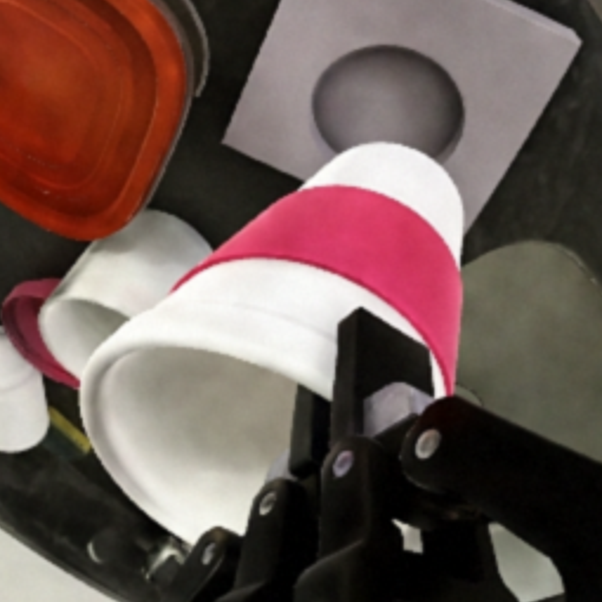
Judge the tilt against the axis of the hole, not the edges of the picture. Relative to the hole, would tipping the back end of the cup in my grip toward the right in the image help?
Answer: Yes
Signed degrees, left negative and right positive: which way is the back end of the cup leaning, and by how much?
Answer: -10°
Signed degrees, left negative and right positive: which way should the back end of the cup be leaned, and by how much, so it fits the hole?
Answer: +10°
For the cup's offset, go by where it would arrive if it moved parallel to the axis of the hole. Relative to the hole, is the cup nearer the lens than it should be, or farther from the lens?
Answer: Farther
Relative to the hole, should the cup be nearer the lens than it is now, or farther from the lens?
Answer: Nearer
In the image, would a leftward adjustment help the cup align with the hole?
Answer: Yes
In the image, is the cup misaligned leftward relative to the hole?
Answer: No
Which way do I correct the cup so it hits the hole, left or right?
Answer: left
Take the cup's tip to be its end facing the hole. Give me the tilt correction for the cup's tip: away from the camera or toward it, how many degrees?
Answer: Toward the camera, 8°
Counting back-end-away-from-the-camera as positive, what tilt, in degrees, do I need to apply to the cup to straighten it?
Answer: 8 degrees
